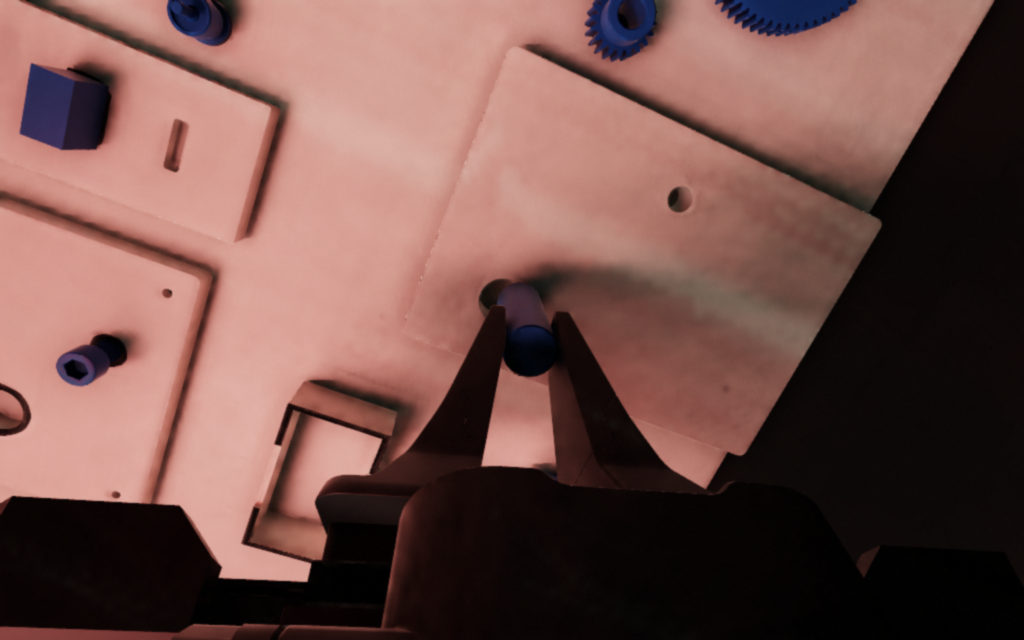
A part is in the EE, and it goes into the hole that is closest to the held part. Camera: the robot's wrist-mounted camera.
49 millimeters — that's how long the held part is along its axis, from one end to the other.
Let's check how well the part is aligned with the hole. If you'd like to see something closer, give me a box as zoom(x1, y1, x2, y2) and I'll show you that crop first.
zoom(450, 220, 580, 350)
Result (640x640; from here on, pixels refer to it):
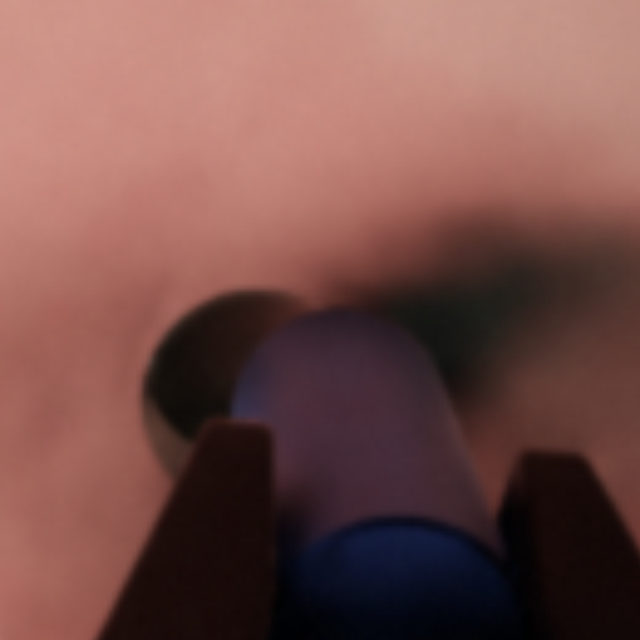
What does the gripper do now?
Move the part 6 mm left and 1 mm closer to the camera. Then guide it straight in.
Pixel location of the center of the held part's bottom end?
(338, 407)
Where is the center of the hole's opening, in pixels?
(258, 402)
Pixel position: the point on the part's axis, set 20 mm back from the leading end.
(358, 490)
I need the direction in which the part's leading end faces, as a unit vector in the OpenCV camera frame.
[-0.06, -0.31, 0.95]
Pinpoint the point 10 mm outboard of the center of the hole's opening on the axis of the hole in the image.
(265, 440)
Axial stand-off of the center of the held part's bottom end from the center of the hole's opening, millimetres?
1 mm
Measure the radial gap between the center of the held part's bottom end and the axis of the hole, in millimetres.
6
